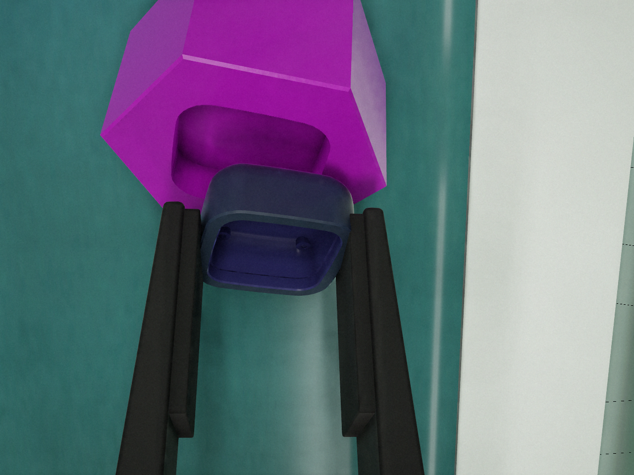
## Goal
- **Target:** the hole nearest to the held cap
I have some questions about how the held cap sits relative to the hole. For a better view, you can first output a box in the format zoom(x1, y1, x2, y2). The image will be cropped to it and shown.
zoom(120, 0, 470, 350)
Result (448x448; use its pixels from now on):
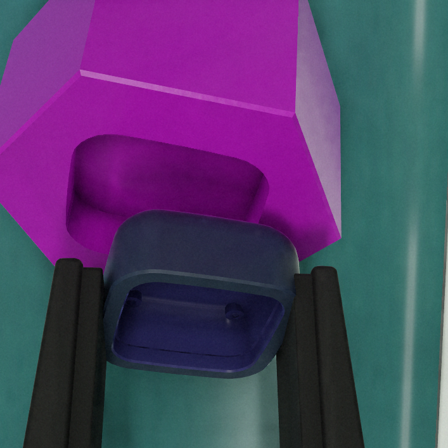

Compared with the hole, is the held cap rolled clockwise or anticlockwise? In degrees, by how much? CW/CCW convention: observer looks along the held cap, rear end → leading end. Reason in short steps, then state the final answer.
Across its leading end, its midline runs from (119, 246) to (269, 266)
Matched to the hole, that would run from (118, 248) to (270, 264)
So it's rolled about 3° clockwise
Answer: Clockwise, 3°

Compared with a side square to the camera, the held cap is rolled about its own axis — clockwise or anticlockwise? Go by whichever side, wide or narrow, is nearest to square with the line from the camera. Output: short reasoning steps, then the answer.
Across its leading end, its midline runs from (119, 246) to (269, 266)
Square to the camera, that would run from (118, 256) to (272, 257)
So it's rolled about 12° clockwise
Answer: Clockwise

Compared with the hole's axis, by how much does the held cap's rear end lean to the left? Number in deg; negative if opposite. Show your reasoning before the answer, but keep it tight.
Leading end at (195, 256)
10 mm back along its center line: (195, 304)
If it were straight, that would be at (190, 304)
The difference has a component of 4.7 px to the right
At about 5.92 px/mm, that's 4.7 / 5.92 = 0.8 mm
Its rear end leans asin(0.8 / 10) = 5° that way, so its leading end points to the left
Answer: -5

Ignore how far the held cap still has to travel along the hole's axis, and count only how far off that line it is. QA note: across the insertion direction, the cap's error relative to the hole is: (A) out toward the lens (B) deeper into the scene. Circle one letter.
B

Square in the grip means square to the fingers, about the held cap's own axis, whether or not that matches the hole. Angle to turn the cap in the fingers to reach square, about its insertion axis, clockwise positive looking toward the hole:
-10°

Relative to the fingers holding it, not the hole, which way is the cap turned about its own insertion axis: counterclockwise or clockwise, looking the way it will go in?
Clockwise
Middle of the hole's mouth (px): (163, 209)
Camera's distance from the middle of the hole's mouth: 14.7 cm
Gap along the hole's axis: 2.9 mm
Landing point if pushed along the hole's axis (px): (197, 243)
